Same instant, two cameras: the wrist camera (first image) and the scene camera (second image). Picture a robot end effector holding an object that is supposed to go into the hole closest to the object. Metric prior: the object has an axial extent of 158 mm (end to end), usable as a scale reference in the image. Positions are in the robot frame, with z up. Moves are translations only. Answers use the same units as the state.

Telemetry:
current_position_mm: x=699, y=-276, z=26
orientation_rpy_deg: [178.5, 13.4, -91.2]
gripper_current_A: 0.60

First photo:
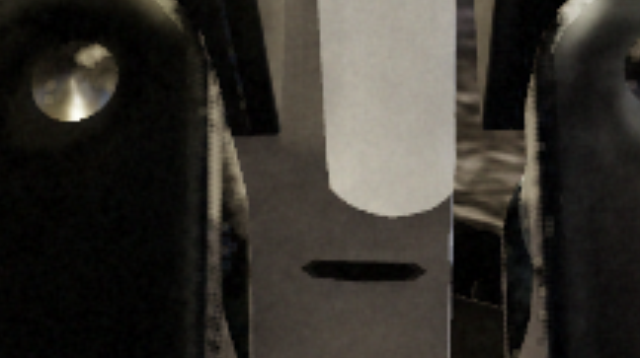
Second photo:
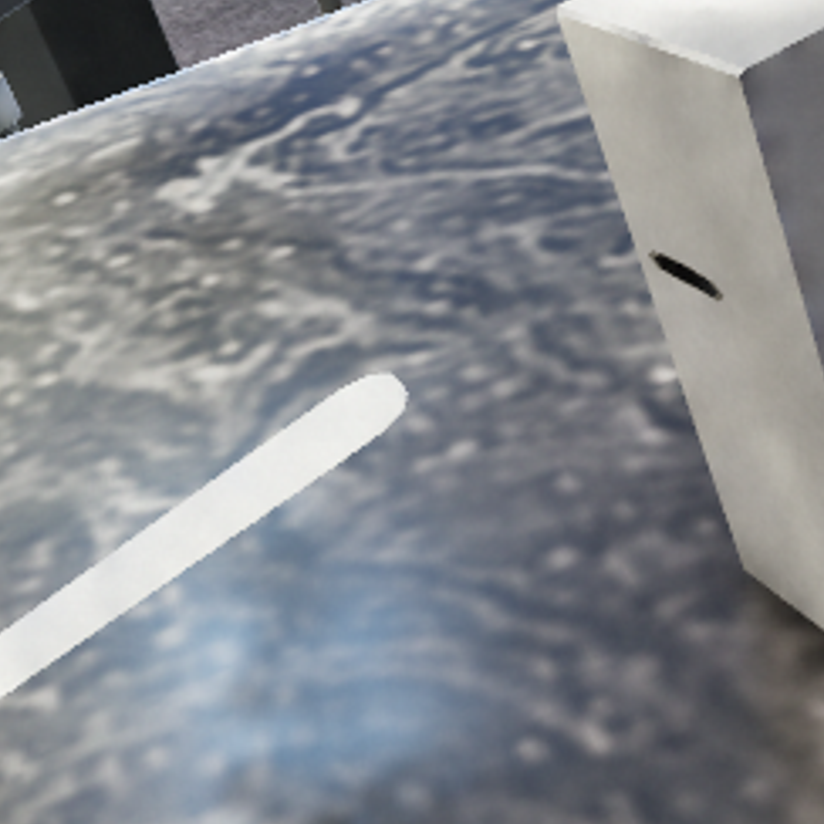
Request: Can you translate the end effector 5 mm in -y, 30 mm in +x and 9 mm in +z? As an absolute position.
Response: x=729, y=-281, z=35

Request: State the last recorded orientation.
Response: [178.5, 13.4, -91.2]
